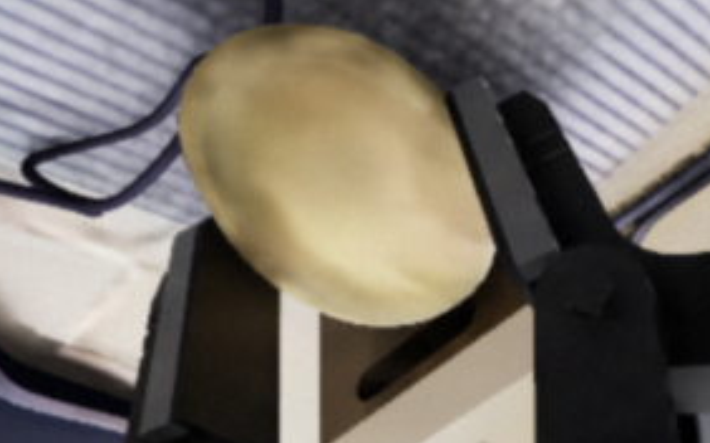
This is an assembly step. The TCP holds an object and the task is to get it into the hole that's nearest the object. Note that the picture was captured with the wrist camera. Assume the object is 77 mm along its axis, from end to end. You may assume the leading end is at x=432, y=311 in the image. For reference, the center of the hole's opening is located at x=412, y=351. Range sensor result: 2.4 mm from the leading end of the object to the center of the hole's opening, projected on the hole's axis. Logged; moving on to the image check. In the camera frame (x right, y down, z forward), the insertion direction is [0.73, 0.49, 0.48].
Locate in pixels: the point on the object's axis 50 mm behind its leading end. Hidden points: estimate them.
x=328, y=162
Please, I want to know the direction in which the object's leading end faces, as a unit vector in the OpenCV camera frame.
[0.36, 0.68, 0.63]
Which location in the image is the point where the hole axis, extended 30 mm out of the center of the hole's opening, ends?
x=301, y=304
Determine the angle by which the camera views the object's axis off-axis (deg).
36°
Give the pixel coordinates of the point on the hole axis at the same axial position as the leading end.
x=404, y=348
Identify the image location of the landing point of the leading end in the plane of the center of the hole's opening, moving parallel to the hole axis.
x=440, y=315
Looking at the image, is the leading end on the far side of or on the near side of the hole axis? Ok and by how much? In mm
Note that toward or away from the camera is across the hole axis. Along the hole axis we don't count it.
near side, 4.2 mm
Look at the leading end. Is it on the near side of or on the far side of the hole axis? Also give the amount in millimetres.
near side, 4.2 mm
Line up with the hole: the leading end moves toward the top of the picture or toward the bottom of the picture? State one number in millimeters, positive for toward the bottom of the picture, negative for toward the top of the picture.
9.5
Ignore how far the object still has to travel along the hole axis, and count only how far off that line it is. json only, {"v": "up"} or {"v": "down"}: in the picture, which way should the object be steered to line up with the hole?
{"v": "down"}
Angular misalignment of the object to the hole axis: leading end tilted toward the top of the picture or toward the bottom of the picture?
down
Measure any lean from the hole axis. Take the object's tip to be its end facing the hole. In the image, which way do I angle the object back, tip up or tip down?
Tip up
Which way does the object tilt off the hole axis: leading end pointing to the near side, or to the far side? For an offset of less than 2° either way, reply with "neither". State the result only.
far side
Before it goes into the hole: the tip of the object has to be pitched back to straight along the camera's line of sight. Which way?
Toward the lens
